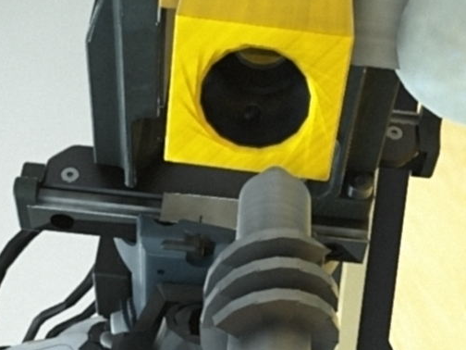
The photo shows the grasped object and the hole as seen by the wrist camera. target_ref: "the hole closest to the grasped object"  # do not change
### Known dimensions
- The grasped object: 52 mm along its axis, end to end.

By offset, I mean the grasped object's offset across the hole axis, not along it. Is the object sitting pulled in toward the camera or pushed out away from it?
Pulled in toward the camera, 1.8 mm.
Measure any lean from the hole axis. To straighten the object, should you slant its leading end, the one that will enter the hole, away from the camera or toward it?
away
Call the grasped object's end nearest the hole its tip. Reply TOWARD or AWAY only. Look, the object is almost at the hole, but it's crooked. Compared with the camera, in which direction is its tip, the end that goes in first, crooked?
TOWARD
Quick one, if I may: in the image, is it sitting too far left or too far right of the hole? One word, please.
right
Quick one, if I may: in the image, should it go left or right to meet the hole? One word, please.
left
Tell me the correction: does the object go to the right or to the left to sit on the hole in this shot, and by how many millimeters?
To the left, 2.9 millimeters
